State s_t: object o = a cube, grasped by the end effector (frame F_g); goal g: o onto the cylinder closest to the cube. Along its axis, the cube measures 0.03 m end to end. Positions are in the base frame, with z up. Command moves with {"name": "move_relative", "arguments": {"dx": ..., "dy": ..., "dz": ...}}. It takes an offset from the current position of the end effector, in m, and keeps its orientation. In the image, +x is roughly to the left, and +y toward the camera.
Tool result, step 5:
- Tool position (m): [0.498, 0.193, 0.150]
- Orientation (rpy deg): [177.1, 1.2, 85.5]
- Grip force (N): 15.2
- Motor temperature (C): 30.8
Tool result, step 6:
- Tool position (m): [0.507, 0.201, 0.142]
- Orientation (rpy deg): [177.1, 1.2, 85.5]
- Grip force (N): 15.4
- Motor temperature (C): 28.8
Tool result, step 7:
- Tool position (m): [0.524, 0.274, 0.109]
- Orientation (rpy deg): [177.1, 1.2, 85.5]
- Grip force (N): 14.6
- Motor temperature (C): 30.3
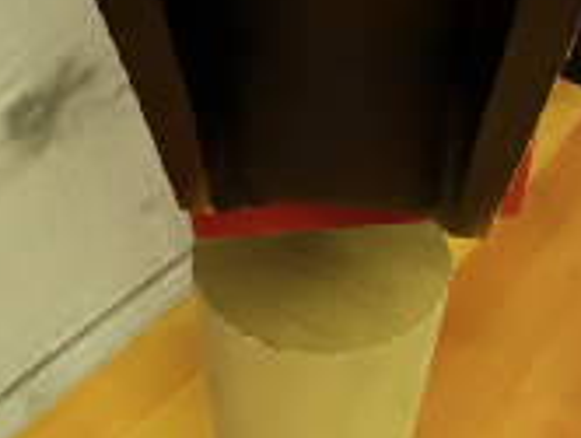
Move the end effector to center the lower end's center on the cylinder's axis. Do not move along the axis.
{"name": "move_relative", "arguments": {"dx": 0.002, "dy": 0.003, "dz": 0.000}}
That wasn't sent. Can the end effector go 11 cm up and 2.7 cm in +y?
{"name": "move_relative", "arguments": {"dx": 0.000, "dy": 0.027, "dz": 0.110}}
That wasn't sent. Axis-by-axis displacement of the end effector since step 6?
[0.017, 0.073, -0.033]
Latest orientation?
[177.1, 1.2, 85.5]
